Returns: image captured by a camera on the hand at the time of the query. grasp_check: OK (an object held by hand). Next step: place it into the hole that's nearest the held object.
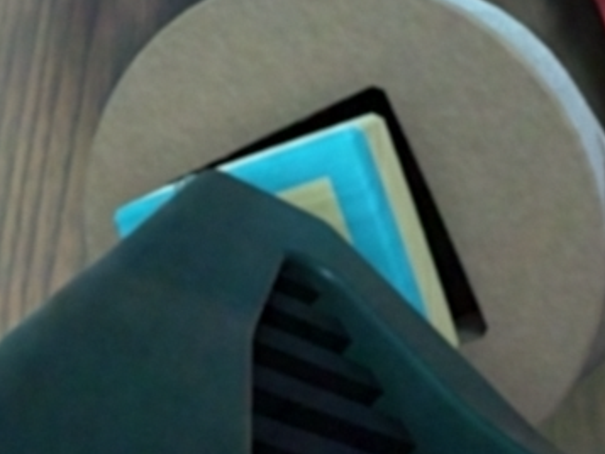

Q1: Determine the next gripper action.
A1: Roll the object 5 degrees counterclockwise, as seen from its rear end. Then slide it straight in.
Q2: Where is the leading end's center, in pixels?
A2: (310, 263)
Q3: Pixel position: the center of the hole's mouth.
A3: (319, 257)
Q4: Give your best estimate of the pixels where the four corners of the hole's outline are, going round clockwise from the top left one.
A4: (160, 187), (380, 81), (491, 335), (265, 406)
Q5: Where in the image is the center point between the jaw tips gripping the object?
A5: (177, 290)
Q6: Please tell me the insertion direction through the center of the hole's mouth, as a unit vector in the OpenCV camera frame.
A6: [0.43, -0.30, 0.85]
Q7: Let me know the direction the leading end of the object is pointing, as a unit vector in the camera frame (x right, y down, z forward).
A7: [0.40, -0.31, 0.86]
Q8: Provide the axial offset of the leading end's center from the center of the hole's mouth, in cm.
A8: 0.4
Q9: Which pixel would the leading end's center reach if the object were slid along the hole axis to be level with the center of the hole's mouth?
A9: (319, 256)
